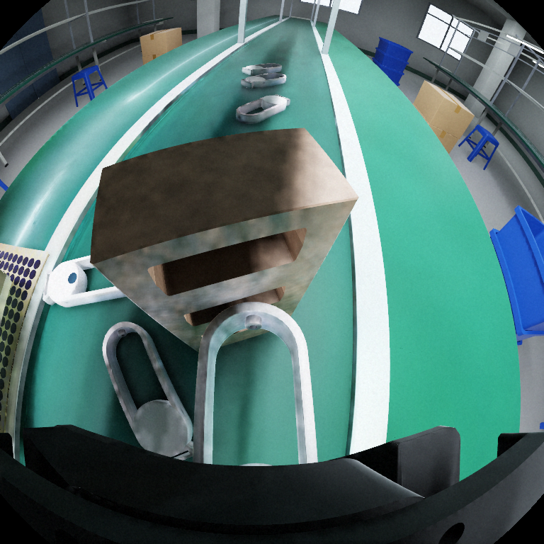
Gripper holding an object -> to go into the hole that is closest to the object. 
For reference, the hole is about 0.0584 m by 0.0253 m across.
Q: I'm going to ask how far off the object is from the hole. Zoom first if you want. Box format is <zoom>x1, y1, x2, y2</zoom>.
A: <zoom>120, 150, 440, 470</zoom>
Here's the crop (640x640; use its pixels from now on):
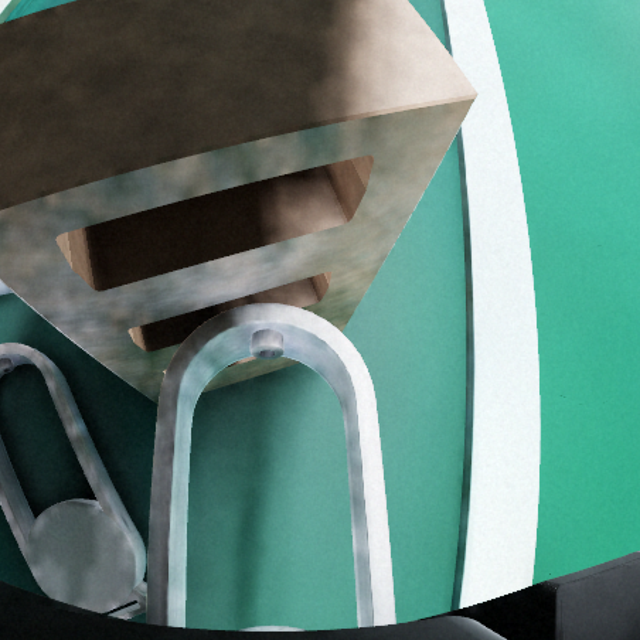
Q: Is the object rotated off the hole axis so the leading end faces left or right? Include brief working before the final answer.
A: Leading end at [267, 317]
50 mm back along its center line: [268, 497]
If it were straight, that would be at [329, 487]
The difference has a component of 59.2 px left
At about 4.01 px/mm, that's 59.2 / 4.01 = 14.8 mm
Its tail end leans asin(14.8 / 50) = 17° that way, so its leading end points right
Answer: Right
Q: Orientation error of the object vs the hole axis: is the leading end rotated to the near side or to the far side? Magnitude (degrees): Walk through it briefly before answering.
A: If it were straight, the object would be seen about 74° from end-on
It's seen about 61° from end-on
Its tail end leans 74 - 61 = 13° to the near side, so its leading end points to the far side
Answer: 13 degrees to the far side
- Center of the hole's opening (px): [233, 315]
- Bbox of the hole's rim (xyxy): [123, 269, 335, 353]
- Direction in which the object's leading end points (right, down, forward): [-0.04, -0.79, 0.62]
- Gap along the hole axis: 3.7 mm
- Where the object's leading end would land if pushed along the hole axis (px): [263, 305]
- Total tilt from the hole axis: 22 degrees
